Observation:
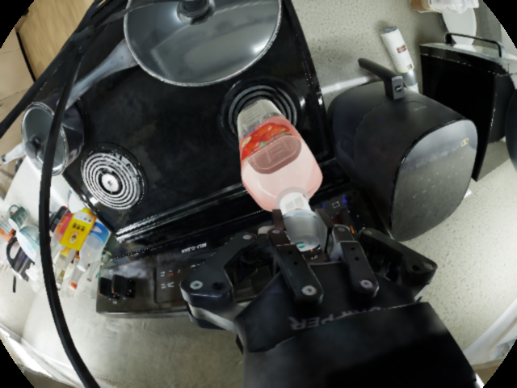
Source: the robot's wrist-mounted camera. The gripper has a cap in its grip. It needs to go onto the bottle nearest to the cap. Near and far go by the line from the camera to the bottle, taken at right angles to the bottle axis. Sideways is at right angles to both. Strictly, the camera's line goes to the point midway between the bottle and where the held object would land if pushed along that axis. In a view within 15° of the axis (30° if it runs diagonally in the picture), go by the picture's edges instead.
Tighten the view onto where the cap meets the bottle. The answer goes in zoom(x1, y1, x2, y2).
zoom(240, 170, 340, 270)
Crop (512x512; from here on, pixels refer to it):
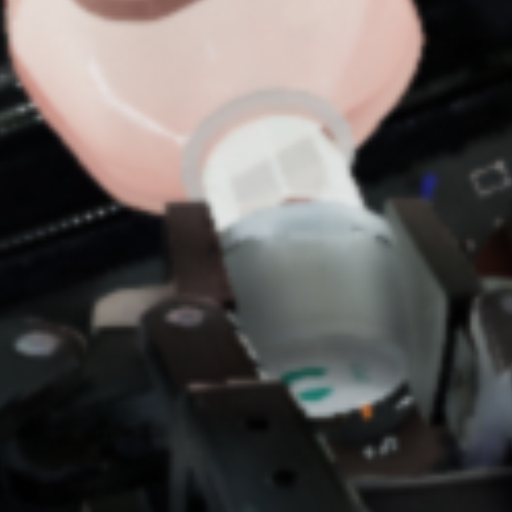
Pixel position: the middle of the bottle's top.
(298, 247)
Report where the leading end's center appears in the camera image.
(300, 252)
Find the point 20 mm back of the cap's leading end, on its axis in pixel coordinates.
(314, 364)
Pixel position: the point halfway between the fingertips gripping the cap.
(292, 254)
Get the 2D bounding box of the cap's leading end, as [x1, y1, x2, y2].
[204, 198, 395, 299]
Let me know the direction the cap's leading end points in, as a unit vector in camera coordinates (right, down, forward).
[0.00, -0.78, 0.62]
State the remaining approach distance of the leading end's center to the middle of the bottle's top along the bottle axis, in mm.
6.5 mm
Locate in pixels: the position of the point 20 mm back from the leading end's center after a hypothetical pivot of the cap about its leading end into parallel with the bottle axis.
(332, 345)
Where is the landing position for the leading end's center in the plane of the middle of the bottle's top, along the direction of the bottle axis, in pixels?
(290, 225)
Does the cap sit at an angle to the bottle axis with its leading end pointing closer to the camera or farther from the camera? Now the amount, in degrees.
closer, 11 deg
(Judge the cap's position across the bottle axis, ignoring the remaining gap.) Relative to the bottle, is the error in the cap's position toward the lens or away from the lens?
Toward the lens
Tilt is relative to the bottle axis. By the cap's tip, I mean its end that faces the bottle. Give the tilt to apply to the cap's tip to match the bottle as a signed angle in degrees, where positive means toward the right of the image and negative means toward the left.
-10°
